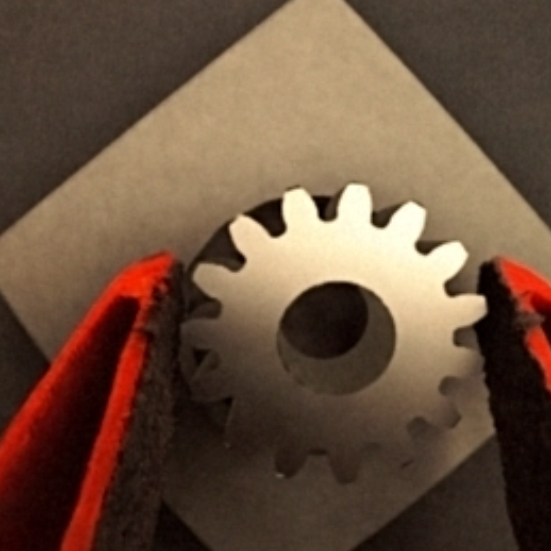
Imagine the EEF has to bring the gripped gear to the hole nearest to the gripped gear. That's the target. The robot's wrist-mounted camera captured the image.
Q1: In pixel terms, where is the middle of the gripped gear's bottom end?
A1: (323, 315)

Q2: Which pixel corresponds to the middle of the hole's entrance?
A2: (308, 328)

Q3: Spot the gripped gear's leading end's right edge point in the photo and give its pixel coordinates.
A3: (445, 310)

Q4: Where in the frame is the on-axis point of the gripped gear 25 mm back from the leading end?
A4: (337, 338)

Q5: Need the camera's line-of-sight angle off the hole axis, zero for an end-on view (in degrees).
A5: 7°

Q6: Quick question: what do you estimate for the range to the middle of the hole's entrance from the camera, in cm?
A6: 11.5 cm

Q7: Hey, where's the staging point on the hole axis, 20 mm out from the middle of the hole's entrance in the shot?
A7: (312, 343)

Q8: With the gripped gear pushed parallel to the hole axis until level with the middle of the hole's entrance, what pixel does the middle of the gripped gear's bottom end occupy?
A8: (323, 314)

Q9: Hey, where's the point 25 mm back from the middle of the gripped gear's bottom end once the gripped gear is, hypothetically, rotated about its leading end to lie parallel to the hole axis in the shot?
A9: (332, 332)

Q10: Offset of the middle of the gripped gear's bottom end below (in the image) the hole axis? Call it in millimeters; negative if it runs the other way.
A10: -2.4

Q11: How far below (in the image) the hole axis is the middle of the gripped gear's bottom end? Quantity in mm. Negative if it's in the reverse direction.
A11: -2.4
